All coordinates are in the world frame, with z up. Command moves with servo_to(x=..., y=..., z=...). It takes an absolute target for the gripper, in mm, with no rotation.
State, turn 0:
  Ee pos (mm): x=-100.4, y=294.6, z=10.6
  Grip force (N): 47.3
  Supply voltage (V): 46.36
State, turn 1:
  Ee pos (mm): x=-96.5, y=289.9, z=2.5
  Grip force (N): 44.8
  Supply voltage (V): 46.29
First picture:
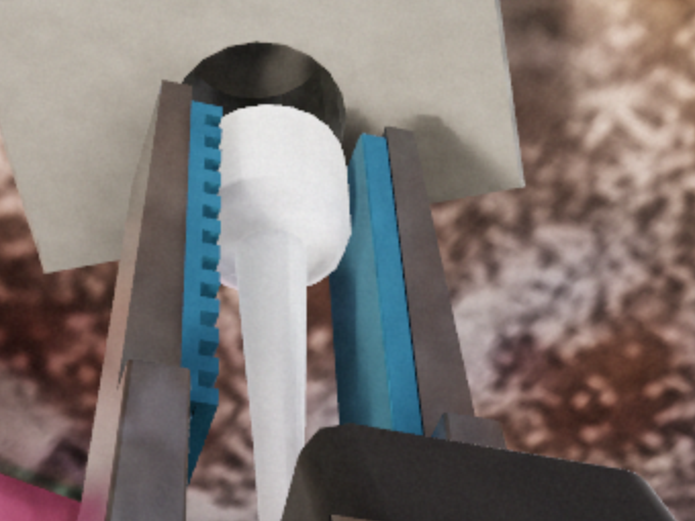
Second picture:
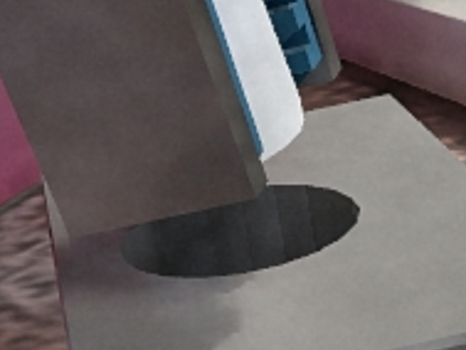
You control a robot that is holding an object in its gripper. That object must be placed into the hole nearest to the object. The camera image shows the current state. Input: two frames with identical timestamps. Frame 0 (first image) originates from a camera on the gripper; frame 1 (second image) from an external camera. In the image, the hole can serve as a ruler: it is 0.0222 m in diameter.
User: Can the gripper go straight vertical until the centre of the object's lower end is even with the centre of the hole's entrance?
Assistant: servo_to(x=-96.5, y=289.9, z=-5.3)

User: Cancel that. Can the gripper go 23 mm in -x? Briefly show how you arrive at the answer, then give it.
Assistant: Now at x=-96.5, y=289.9, z=2.5
Move by x=-23.0, y=0.0, z=0.0
x: -96.5 - 23.0 = -119.5
y: 289.9 + 0.0 = 289.9
z: 2.5 + 0.0 = 2.5
So: servo_to(x=-119.5, y=289.9, z=2.5)

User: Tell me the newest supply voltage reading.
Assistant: 46.29 V

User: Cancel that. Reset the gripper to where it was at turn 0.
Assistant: servo_to(x=-100.4, y=294.6, z=10.6)
